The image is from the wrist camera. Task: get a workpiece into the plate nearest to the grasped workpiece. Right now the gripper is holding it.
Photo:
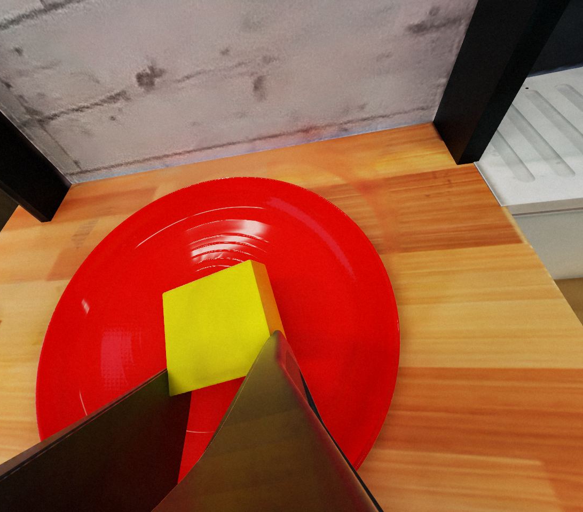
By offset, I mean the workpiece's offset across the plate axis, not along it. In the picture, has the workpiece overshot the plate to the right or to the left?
It has overshot to the right.
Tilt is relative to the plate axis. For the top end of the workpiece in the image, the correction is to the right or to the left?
right
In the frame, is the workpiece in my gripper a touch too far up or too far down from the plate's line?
down
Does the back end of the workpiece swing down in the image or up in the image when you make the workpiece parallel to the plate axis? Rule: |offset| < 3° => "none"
Up
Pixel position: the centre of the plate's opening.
(198, 300)
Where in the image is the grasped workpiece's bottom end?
(235, 316)
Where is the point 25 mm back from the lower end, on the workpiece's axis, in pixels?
(209, 302)
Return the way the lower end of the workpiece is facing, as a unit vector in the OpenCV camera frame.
[0.38, 0.40, 0.84]
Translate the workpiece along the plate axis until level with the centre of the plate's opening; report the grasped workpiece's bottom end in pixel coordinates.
(238, 320)
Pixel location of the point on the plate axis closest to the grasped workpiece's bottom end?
(195, 296)
